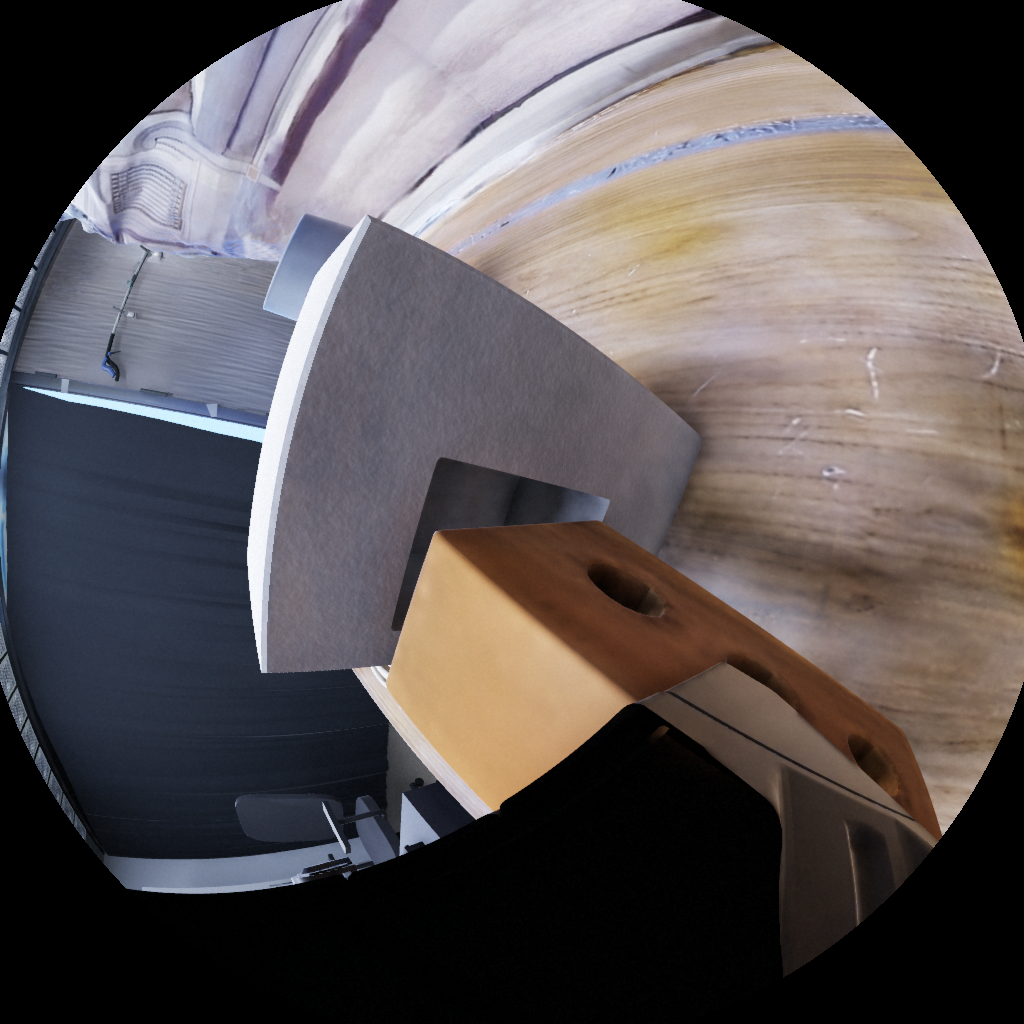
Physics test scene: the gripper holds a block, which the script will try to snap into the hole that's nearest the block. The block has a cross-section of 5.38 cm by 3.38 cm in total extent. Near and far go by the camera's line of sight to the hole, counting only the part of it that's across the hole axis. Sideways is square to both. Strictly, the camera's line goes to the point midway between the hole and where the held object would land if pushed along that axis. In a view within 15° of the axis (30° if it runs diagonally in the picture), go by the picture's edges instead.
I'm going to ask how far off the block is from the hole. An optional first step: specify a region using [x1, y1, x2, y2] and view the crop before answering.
[240, 290, 800, 850]
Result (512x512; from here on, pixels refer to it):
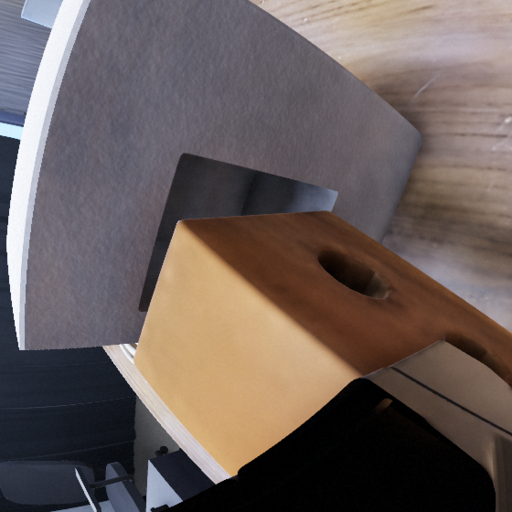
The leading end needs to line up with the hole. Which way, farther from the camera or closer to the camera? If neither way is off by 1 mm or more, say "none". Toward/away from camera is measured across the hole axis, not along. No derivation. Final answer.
Farther
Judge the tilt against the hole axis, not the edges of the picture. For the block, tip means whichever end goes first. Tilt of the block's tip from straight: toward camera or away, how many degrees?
Toward, 12.7°
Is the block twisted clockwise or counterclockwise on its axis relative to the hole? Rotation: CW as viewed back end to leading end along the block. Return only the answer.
Counterclockwise
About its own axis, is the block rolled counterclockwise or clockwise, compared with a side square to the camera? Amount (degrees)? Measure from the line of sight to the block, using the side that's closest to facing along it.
33.0° counterclockwise
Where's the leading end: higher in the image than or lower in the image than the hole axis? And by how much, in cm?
0.8 cm lower
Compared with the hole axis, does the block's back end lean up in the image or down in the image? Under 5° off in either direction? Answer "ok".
ok
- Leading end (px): (243, 275)
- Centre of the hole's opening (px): (254, 244)
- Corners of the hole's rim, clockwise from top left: (181, 151), (339, 191), (296, 295), (137, 312)
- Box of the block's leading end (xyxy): [129, 208, 327, 359]
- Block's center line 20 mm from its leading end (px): (309, 331)
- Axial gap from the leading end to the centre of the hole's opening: 0.9 cm
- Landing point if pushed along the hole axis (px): (221, 256)
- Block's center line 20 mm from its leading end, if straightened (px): (305, 326)
